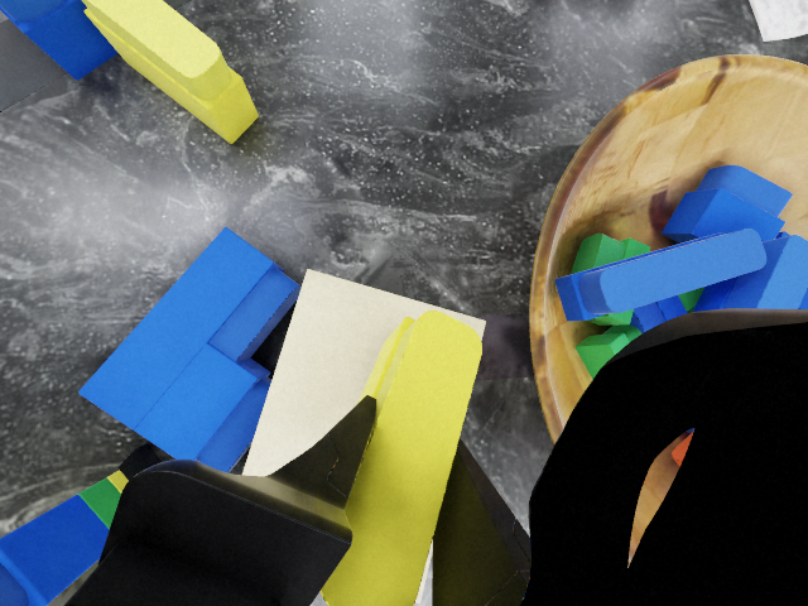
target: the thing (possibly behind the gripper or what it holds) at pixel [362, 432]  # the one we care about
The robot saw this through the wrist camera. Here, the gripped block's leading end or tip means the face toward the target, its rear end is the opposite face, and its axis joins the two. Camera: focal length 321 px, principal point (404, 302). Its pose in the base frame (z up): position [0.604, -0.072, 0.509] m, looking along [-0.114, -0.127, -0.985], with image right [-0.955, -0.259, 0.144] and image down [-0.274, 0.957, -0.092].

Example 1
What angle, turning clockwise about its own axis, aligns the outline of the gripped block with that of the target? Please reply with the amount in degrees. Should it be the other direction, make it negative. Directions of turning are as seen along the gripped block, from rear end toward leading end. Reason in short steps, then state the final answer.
Across its leading end, its midline runs from (331, 559) to (411, 352)
Matched to the target, that would run from (351, 564) to (396, 346)
So it's rolled about 10° clockwise
Answer: -10
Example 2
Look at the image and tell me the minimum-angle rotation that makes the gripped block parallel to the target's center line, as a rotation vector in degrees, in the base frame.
[-20, 4, 0]
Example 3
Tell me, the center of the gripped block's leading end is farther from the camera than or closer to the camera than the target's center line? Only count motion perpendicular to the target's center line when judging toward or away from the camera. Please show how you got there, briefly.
Leading end at (377, 440), target at (362, 432)
Gap along the axis ≈ 27.6 mm
Pushed straight on, it lands at (374, 424)
Its miss has a component of 6.0 px closer to the camera
Scale that way ≈ 1.83 px/mm
Offset = 6.0 / 1.83 = 3.3 mm
Answer: closer
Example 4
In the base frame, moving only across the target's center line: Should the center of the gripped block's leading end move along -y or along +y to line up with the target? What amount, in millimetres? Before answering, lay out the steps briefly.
Move right ≈ -7.1 mm, along [-0.92, -0.39, 0.00]
Move farther from the camera ≈ 3.3 mm, along [-0.39, 0.92, 0.00]
y: -7.1 × -0.39 + 3.3 × 0.92 = 5.8 mm
Answer: +y, 5.8 mm
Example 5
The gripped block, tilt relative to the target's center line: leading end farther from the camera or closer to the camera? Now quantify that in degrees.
farther, 17°
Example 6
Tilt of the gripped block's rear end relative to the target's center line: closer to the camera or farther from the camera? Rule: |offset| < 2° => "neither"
closer
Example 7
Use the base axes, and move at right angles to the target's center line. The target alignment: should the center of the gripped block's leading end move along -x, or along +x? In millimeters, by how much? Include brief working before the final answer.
Move right ≈ -7.1 mm, along [-0.92, -0.39, 0.00]
Move farther from the camera ≈ 3.3 mm, along [-0.39, 0.92, 0.00]
x: -7.1 × -0.92 + 3.3 × -0.39 = 5.2 mm
Answer: +x, 5.2 mm
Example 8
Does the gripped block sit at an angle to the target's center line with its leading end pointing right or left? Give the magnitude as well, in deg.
left, 11°
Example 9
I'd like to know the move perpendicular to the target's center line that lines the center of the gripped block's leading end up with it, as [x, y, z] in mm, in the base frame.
[5.3, 5.8, 0.0]
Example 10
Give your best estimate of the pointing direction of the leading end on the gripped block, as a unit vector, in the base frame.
[0.07, 0.34, -0.94]
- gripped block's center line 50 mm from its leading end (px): (409, 437)
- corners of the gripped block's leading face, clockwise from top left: (385, 339), (436, 364), (366, 573), (295, 544)
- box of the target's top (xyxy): [211, 267, 487, 604]
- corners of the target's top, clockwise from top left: (306, 267), (487, 320), (420, 604), (211, 567)
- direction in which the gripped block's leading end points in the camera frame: [-0.29, 0.39, 0.87]
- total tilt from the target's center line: 20°
